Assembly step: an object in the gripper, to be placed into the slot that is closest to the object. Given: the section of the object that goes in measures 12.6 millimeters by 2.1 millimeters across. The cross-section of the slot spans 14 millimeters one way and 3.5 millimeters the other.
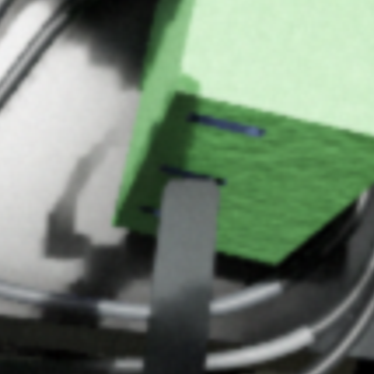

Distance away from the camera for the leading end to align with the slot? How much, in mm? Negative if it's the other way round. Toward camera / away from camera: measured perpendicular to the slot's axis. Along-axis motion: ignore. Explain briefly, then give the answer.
Leading end at (192, 180), slot at (193, 175)
Gap along the axis ≈ 0.9 mm
Pushed straight in, it lands at (193, 176)
Its miss has a component of 0.9 px away from the camera
Scale that way ≈ 1.83 px/mm
Offset = 0.9 / 1.83 = 0.5 mm
So: -0.5

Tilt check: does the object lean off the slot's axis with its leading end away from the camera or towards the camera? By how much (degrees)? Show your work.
If it were straight, the object would be seen about 66° from end-on
It's seen about 58° from end-on
Its tail end leans 66 - 58 = 8° towards the camera, so its leading end points away from the camera
So: away, 8°

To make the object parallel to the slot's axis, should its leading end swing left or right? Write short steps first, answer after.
Leading end at (192, 180)
30 mm back along its center line: (180, 300)
If it were straight, that would be at (166, 304)
The difference has a component of 13.0 px right
At about 4.7 px/mm, that's 13.0 / 4.7 = 2.8 mm
Its tail end leans asin(2.8 / 30) = 5° that way, so its leading end points left
So: right

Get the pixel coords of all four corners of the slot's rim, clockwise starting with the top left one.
(164, 165), (225, 179), (221, 185), (161, 171)

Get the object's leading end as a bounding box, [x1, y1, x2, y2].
[167, 177, 218, 182]

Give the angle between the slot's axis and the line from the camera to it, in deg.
66°

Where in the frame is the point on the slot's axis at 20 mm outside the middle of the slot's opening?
(175, 257)
